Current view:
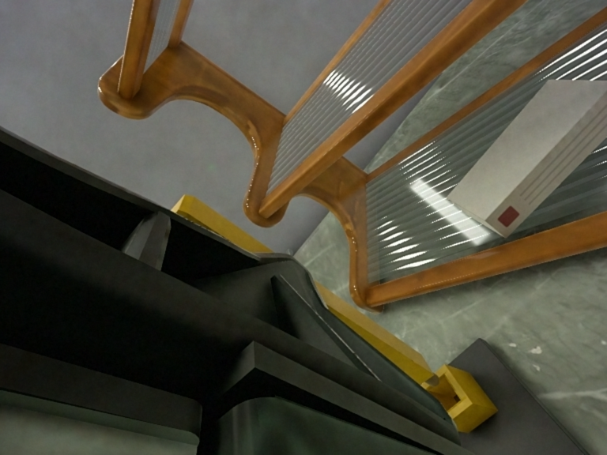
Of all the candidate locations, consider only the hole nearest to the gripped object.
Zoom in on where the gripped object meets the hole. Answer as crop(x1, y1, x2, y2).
crop(380, 330, 480, 430)
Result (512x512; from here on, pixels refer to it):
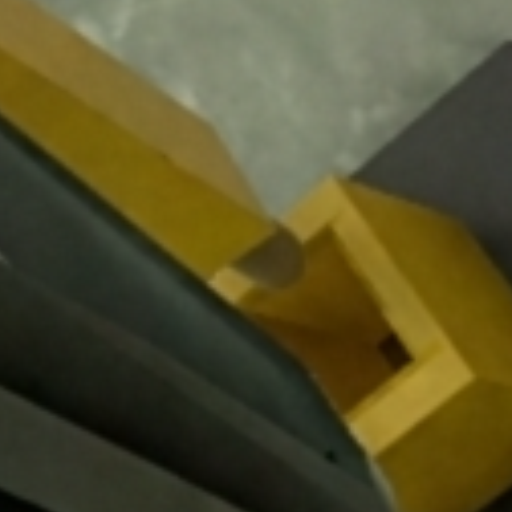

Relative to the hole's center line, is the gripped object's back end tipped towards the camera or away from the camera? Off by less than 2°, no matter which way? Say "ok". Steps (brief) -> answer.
If it were straight, the gripped object would be seen about 33° from end-on
It's seen about 27° from end-on
Its back end leans 33 - 27 = 6° towards the camera, so its leading end points away from the camera
So: towards

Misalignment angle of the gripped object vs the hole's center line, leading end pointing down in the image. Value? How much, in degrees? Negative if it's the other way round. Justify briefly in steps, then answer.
Leading end at (283, 262)
50 mm back along its center line: (73, 129)
If it were straight, that would be at (17, 183)
The difference has a component of 65.8 px up in the image
At about 9.68 px/mm, that's 65.8 / 9.68 = 6.8 mm
Its back end leans asin(6.8 / 50) = 8° that way, so its leading end points down in the image
So: +8

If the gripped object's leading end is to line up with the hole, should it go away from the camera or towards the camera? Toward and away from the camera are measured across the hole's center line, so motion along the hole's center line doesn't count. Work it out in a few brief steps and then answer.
Leading end at (283, 262), hole at (322, 332)
Gap along the axis ≈ 2.7 mm
Pushed straight in, it lands at (296, 266)
Its miss has a component of 31.0 px away from the camera
Scale that way ≈ 7.78 px/mm
Offset = 31.0 / 7.78 = 4.0 mm
So: towards
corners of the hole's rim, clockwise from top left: (235, 306), (328, 227), (419, 361), (316, 443)
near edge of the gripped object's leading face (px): (310, 270)
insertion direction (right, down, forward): [0.80, 0.42, 0.44]
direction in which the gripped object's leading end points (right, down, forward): [0.69, 0.55, 0.47]
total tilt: 10°
